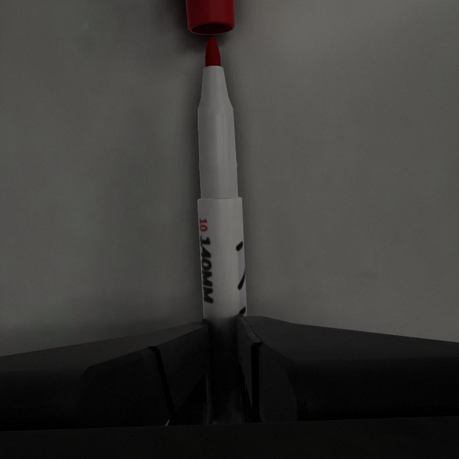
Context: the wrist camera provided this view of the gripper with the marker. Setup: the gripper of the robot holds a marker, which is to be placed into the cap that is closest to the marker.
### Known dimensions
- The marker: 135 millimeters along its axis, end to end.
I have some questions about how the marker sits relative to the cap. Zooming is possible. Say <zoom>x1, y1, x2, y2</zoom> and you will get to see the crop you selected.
<zoom>100, 0, 310, 210</zoom>
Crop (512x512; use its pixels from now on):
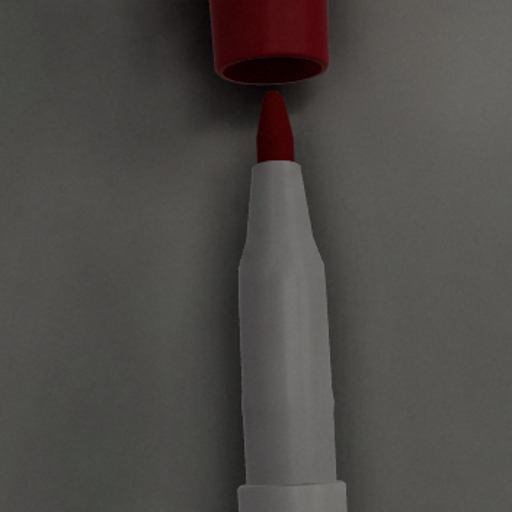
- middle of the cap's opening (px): (272, 70)
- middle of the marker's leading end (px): (272, 91)
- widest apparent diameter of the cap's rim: 98 px
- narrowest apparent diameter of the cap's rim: 26 px
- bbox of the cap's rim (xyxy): [224, 57, 321, 83]
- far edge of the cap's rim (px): (273, 83)
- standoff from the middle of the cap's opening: 3.0 mm
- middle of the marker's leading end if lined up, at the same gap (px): (274, 105)

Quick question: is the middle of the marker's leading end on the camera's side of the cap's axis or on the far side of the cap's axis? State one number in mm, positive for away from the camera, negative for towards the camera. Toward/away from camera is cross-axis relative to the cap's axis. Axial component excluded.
-5.6

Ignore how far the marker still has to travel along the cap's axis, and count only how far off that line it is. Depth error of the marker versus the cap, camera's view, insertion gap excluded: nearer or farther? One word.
nearer

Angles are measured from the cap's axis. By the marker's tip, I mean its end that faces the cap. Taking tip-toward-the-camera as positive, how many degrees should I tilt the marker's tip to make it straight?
7 degrees

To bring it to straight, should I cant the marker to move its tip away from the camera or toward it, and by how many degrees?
Tip toward the camera, 7°
